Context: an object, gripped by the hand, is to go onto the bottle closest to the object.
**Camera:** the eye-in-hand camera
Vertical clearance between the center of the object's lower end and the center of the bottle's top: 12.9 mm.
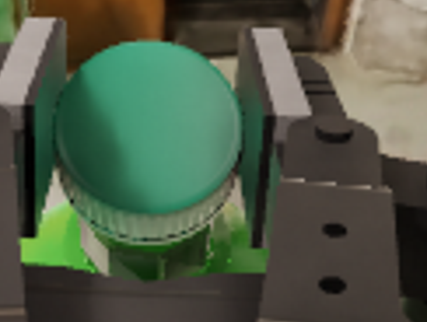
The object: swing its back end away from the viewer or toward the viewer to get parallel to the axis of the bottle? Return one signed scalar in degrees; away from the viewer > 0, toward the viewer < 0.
15.6
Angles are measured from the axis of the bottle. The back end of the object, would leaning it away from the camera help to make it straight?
Yes
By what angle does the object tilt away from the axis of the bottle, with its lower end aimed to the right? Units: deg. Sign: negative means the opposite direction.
-0.6
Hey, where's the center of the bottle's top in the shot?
(148, 200)
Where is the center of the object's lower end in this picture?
(147, 158)
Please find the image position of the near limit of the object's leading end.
(145, 245)
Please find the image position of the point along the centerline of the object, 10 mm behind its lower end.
(148, 137)
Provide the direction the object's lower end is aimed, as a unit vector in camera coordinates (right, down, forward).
[-0.03, 0.56, 0.83]
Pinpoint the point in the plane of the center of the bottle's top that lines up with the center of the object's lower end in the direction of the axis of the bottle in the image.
(146, 198)
